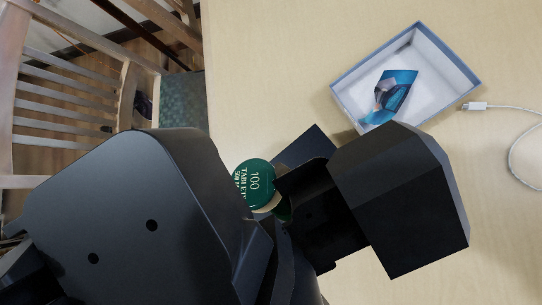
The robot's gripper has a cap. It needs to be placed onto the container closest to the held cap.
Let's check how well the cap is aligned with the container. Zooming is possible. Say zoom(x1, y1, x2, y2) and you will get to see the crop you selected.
zoom(220, 140, 330, 250)
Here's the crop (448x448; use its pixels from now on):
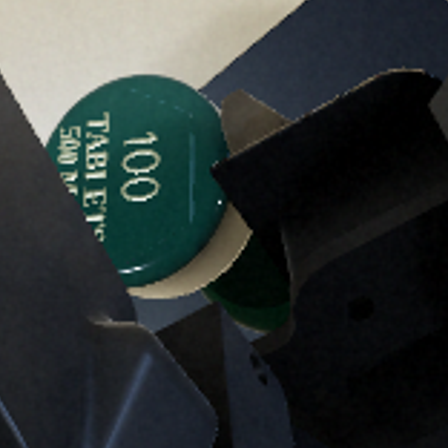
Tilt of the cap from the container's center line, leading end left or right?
Right
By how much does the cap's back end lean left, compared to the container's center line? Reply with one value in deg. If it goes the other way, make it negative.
7
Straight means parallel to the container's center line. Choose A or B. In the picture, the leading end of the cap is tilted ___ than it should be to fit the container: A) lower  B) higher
A
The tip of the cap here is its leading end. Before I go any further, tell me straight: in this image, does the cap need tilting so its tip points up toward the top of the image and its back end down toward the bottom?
Yes
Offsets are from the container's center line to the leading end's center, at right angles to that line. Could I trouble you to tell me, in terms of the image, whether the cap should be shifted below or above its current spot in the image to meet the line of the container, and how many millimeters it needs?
Below, 9.7 mm
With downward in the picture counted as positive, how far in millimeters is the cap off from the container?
-9.7 mm
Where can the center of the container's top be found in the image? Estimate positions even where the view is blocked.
(255, 237)
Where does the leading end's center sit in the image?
(166, 196)
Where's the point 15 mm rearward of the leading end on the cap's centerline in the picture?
(133, 178)
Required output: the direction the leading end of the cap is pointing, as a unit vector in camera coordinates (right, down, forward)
[0.37, 0.34, 0.86]
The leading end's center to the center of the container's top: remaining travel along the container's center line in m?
Unclear when looking along the axis: about 0.0110 to 0.0350 m. A side view would settle it.
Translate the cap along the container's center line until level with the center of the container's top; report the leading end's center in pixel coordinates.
(209, 192)
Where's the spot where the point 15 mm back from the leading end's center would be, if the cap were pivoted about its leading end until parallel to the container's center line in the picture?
(140, 198)
